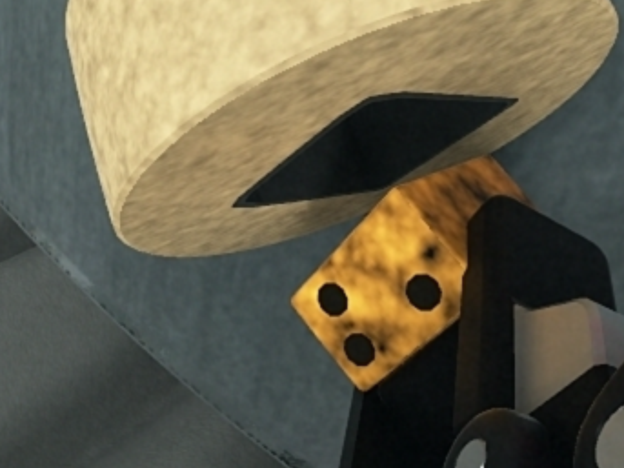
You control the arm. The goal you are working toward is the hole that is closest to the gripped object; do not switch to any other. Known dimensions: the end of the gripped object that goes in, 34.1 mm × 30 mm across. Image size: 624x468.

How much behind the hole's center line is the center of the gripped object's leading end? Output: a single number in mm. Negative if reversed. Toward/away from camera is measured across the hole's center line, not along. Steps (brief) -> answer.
Leading end at (393, 222), hole at (378, 152)
Gap along the axis ≈ 12.1 mm
Pushed straight in, it lands at (365, 155)
Its miss has a component of 2.4 px toward the viewer
Scale that way ≈ 1.65 px/mm
Offset = 2.4 / 1.65 = 1.5 mm
So: -1.5
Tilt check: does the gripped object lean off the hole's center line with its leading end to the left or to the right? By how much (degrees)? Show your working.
Leading end at (393, 222)
10 mm back along its center line: (433, 269)
If it were straight, that would be at (418, 278)
The difference has a component of 17.2 px to the right
At about 6.3 px/mm, that's 17.2 / 6.3 = 2.7 mm
Its back end leans asin(2.7 / 10) = 16° that way, so its leading end points to the left
So: 16 deg left
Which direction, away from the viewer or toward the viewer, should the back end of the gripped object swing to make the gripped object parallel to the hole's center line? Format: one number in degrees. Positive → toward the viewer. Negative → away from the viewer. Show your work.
If it were straight, the gripped object would be seen about 80° from end-on
It's seen about 80° from end-on
Its back end leans 80 - 80 = 0°
So: 0
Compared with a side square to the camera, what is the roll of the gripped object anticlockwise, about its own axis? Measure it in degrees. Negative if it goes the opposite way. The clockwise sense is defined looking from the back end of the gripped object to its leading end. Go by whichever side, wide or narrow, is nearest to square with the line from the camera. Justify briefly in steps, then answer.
Across its leading end, its midline runs from (345, 271) to (448, 165)
Square to the camera, that would run from (327, 277) to (460, 166)
So it's rolled about 32° anticlockwise
So: 32
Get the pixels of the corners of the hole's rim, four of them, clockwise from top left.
(234, 206), (372, 96), (511, 102), (382, 187)
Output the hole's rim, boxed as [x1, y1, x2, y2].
[234, 96, 511, 206]
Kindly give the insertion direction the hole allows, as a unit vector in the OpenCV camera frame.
[-0.40, -0.88, 0.23]
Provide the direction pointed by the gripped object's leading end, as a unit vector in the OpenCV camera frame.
[-0.64, -0.74, 0.21]
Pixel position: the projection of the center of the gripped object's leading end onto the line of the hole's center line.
(407, 217)
